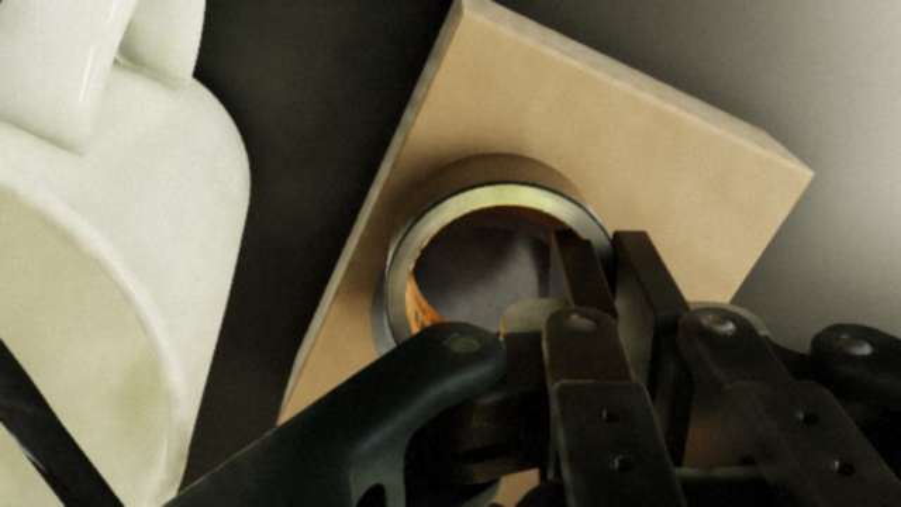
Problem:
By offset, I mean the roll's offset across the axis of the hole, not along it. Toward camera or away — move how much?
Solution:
20 mm away from the camera.
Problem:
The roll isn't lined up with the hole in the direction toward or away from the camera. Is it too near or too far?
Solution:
Too near
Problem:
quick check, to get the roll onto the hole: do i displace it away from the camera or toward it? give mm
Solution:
away from the camera, 20 mm
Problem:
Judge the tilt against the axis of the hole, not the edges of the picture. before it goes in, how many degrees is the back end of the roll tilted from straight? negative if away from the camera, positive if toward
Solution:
+5°
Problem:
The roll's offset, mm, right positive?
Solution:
3 mm
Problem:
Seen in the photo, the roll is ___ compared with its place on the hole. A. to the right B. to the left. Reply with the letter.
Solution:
A
